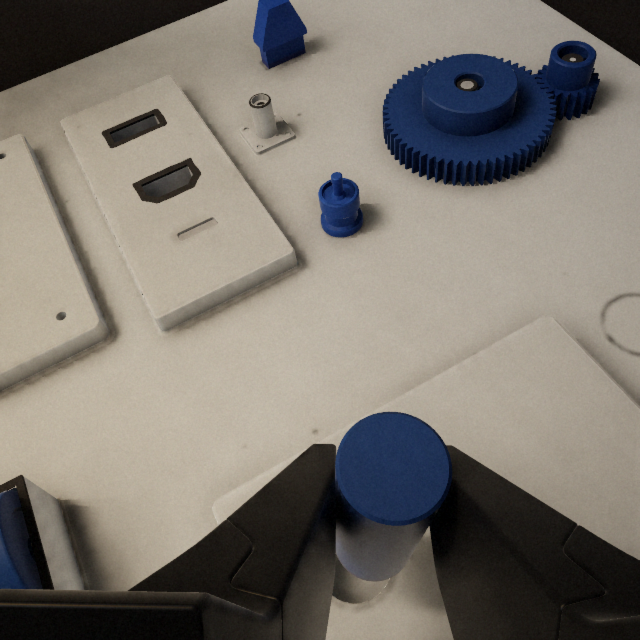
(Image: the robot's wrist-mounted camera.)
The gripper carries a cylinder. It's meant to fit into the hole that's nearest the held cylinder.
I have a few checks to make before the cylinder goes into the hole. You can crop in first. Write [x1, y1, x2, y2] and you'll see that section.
[270, 410, 500, 640]
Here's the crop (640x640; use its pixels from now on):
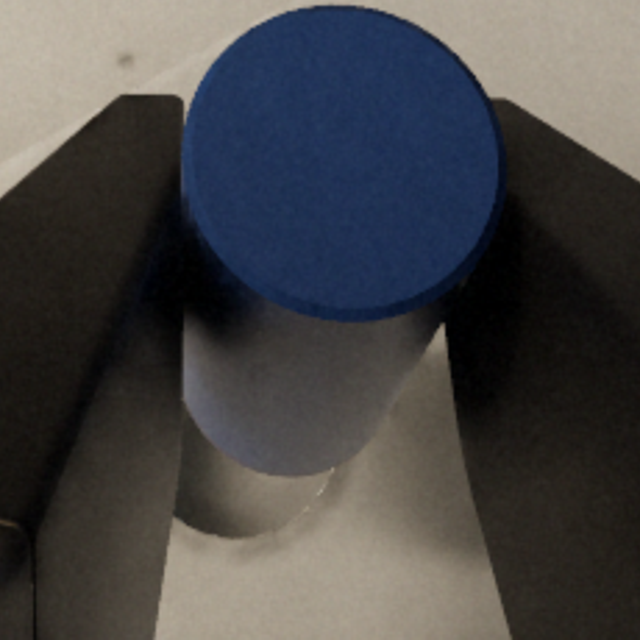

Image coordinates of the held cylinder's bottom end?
(286, 361)

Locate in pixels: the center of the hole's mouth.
(235, 427)

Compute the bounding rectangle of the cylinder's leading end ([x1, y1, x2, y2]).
[176, 251, 396, 478]

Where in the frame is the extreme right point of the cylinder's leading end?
(395, 360)

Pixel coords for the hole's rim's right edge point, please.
(338, 424)

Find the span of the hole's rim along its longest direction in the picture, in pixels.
213

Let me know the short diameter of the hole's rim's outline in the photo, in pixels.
200

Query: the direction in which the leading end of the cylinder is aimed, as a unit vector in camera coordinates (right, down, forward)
[0.01, 0.51, 0.86]

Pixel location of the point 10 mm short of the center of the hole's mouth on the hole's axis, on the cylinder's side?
(227, 398)

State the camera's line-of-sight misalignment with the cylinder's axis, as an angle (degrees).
12

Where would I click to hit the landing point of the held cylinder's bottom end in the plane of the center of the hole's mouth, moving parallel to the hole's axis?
(296, 422)

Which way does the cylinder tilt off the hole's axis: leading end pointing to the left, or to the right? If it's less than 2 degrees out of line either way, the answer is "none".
Left

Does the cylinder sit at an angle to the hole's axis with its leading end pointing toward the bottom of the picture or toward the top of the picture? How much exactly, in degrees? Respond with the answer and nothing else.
3 degrees up

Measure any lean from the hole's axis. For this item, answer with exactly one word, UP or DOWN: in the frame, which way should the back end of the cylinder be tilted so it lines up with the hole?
UP
